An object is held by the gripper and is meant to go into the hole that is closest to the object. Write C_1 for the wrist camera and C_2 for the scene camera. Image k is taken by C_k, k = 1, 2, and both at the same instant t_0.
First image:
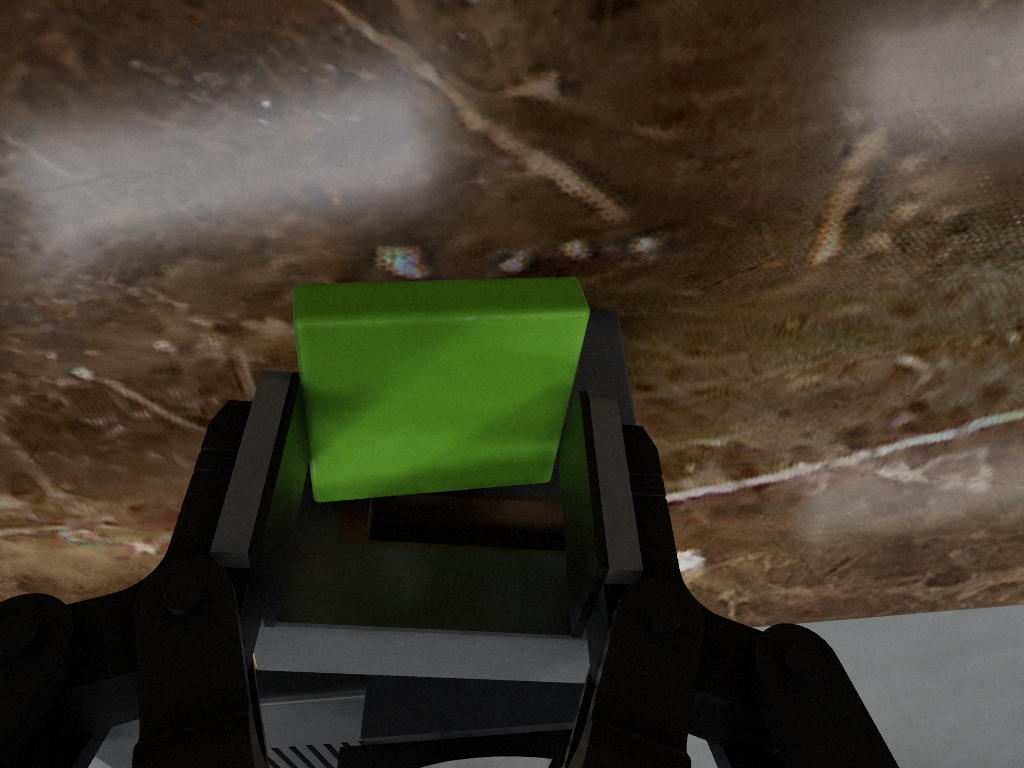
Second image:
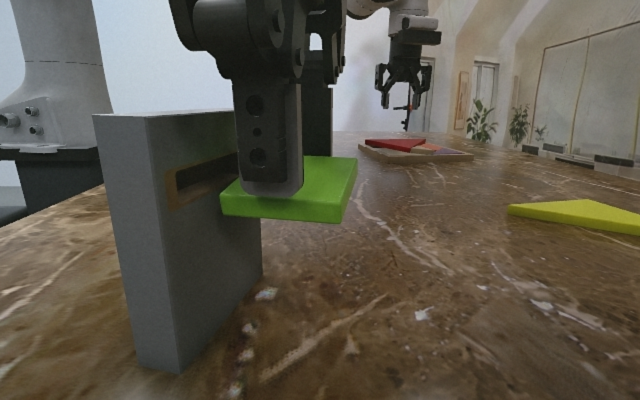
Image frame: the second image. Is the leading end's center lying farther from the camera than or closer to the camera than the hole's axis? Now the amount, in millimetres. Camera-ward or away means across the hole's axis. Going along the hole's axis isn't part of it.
farther, 13.7 mm
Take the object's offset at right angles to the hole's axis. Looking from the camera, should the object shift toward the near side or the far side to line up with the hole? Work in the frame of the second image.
Near side
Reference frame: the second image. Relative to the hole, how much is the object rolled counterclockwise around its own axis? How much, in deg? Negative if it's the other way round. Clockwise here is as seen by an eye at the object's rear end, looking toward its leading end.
+10
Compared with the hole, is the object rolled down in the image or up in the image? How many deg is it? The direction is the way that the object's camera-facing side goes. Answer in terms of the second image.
down, 10°
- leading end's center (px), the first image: [433, 475]
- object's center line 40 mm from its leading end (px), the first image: [444, 333]
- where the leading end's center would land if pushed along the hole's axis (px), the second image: [230, 179]
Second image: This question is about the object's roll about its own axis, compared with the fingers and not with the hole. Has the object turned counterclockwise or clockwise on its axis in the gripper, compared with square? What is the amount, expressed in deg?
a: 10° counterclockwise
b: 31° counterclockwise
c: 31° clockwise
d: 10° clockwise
a
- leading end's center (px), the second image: [245, 180]
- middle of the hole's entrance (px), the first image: [490, 522]
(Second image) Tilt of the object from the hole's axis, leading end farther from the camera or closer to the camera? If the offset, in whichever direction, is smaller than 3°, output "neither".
neither
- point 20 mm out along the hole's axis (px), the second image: [259, 176]
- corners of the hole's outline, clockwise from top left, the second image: [174, 171], [241, 150], [243, 174], [178, 204]
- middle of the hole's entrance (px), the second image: [215, 173]
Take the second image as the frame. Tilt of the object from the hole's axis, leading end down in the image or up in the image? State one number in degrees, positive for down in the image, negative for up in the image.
+1
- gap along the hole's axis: 7.4 mm
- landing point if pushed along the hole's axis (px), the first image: [431, 496]
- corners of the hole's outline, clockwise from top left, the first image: [371, 491], [605, 506], [611, 553], [365, 539]
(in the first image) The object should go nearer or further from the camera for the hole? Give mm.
Nearer, 4.6 mm.
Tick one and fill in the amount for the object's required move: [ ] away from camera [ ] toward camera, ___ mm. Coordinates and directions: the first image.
Toward camera, 4.6 mm
